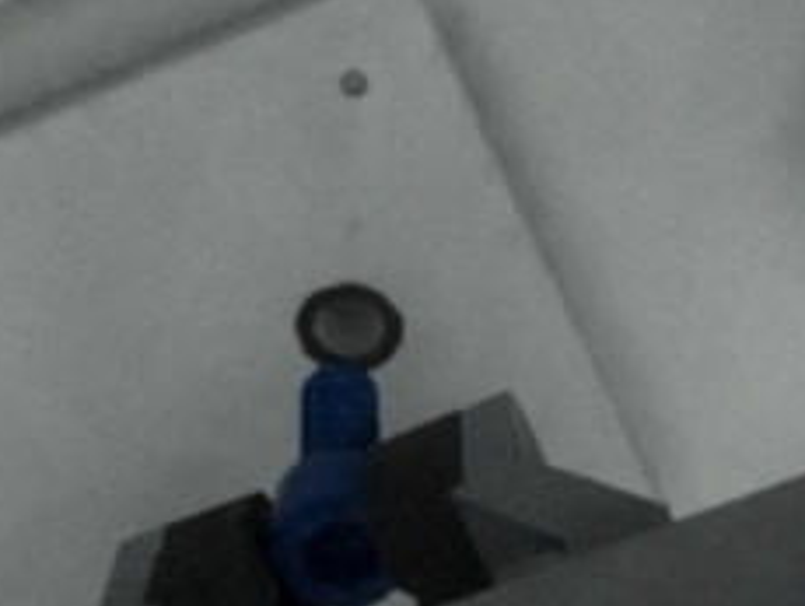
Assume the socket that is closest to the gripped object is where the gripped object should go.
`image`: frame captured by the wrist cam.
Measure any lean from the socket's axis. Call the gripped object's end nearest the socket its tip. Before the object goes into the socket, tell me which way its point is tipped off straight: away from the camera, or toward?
Away
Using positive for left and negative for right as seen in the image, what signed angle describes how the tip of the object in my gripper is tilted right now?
3.0°
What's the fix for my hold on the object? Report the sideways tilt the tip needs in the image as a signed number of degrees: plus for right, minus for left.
3.0°
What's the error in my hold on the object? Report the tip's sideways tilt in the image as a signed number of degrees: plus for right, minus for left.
-3.0°
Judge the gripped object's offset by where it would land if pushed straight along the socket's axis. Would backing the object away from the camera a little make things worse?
No
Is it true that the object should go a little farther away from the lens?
Yes
